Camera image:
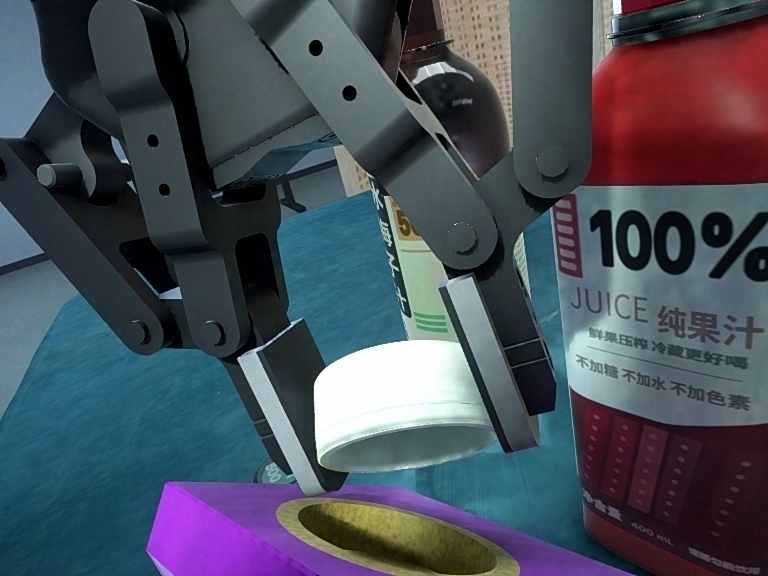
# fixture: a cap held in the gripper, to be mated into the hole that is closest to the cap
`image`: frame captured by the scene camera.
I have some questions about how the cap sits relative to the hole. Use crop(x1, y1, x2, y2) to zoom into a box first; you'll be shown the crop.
crop(240, 246, 570, 576)
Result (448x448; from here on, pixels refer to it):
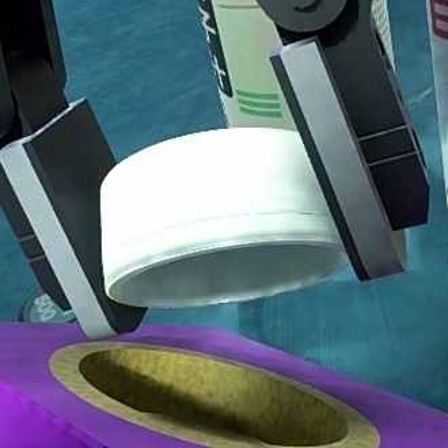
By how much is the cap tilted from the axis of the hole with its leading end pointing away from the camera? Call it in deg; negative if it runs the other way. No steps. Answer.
-18
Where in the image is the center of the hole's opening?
(211, 390)
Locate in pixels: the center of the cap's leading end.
(233, 278)
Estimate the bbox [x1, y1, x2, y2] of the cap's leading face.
[105, 239, 360, 308]
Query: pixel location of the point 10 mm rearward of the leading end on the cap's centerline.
(224, 217)
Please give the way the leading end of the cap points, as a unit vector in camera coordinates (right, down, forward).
[0.13, 0.85, -0.51]
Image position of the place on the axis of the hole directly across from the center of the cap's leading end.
(232, 278)
